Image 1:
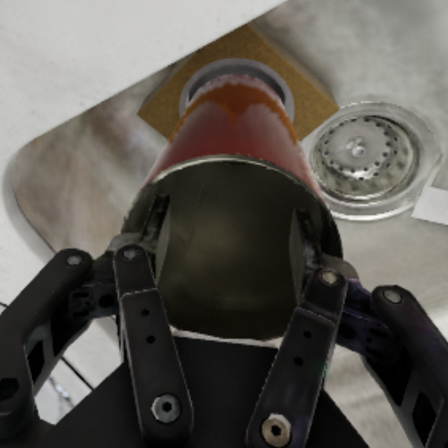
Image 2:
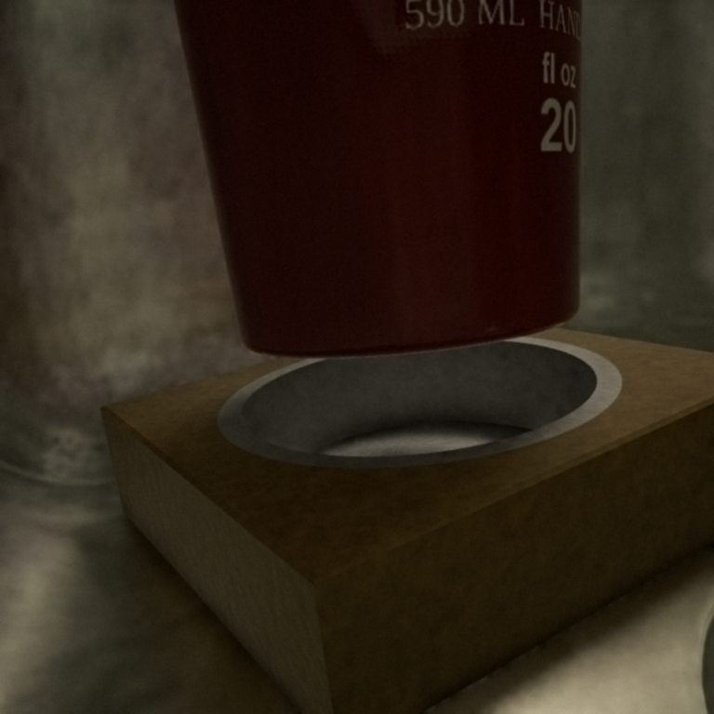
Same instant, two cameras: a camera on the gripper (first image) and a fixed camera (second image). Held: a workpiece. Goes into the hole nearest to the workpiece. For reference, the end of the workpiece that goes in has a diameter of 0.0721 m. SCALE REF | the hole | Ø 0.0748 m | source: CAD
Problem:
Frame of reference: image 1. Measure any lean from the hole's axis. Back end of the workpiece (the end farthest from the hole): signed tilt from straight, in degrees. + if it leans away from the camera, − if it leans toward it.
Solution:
-6°
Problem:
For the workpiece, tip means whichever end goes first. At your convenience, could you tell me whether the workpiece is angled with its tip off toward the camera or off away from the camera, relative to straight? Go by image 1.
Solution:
Away
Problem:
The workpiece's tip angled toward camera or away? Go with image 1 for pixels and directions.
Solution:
away
